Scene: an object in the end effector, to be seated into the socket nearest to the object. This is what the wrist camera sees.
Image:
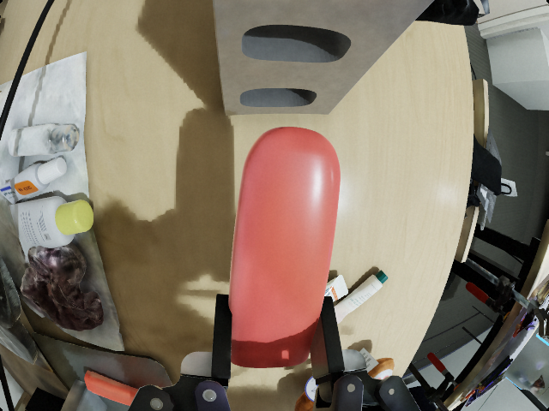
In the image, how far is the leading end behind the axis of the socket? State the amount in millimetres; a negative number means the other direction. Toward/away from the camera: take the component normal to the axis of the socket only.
5.4
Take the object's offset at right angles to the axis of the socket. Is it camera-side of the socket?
No.
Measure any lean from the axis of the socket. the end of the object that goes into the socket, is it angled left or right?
right
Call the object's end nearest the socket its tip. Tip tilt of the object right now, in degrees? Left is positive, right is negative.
-13°
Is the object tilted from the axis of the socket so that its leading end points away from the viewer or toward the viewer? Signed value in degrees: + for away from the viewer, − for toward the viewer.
-17
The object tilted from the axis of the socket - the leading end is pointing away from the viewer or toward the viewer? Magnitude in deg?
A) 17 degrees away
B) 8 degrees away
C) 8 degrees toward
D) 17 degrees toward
D
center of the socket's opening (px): [297, 45]
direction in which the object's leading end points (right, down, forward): [0.10, -0.96, -0.28]
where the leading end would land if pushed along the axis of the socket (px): [287, 55]
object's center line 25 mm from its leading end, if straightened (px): [304, 200]
